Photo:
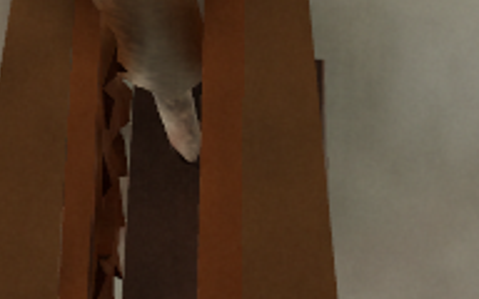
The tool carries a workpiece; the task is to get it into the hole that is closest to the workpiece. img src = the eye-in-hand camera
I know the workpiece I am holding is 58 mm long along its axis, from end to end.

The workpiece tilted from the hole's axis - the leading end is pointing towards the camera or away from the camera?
Towards
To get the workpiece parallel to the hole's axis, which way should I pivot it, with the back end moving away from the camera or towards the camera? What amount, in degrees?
6° towards
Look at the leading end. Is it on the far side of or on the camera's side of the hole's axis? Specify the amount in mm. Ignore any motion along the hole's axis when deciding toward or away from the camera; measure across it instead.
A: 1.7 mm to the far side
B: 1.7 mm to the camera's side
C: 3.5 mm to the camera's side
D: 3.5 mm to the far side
C
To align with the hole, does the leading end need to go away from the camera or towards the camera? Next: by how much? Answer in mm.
3.5 mm away
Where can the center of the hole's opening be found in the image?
(209, 145)
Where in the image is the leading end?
(191, 158)
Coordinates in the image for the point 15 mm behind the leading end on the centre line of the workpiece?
(170, 86)
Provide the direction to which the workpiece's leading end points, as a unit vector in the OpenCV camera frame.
[0.09, 0.39, 0.92]
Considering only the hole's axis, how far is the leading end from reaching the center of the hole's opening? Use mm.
8.4 mm
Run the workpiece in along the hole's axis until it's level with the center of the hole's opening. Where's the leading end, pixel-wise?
(198, 184)
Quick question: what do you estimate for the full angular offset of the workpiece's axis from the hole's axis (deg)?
6
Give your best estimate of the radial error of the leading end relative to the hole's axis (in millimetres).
4.0
